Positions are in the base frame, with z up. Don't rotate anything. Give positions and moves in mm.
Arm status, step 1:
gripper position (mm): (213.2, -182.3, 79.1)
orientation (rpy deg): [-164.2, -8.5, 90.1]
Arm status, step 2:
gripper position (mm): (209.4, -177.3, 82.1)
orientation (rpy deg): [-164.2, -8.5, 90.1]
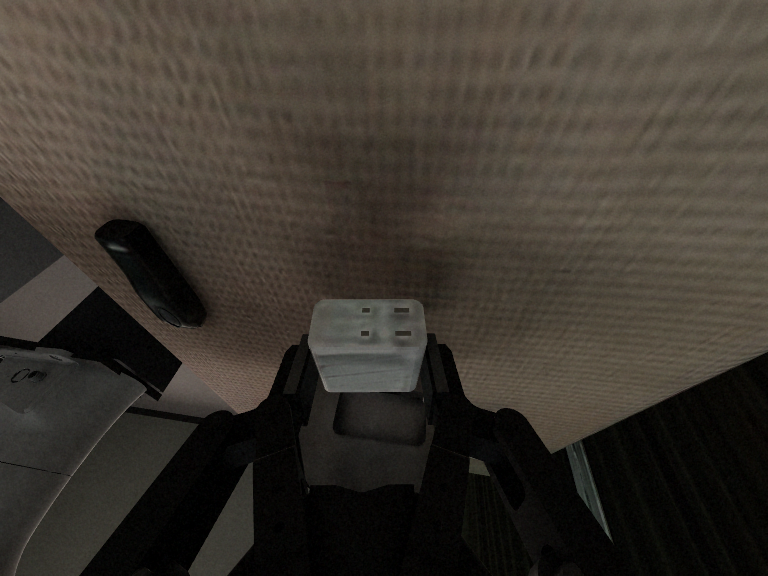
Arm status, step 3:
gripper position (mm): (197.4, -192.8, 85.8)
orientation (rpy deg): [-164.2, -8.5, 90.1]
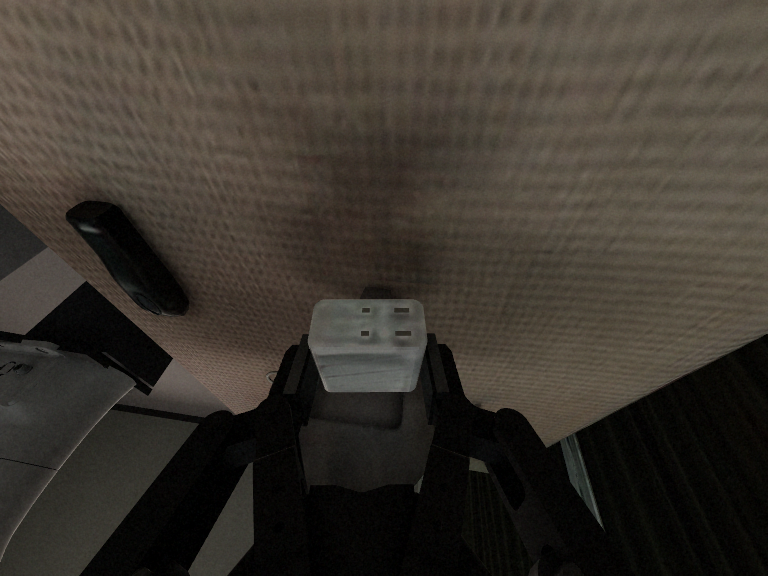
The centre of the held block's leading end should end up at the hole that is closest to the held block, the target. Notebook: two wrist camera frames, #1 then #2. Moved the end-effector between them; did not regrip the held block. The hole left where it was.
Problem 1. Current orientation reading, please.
[-164.2, -8.5, 90.1]

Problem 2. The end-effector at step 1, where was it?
(213.2, -182.3, 79.1)

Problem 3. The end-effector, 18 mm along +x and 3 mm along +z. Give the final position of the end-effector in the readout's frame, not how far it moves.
(215.4, -192.8, 88.8)
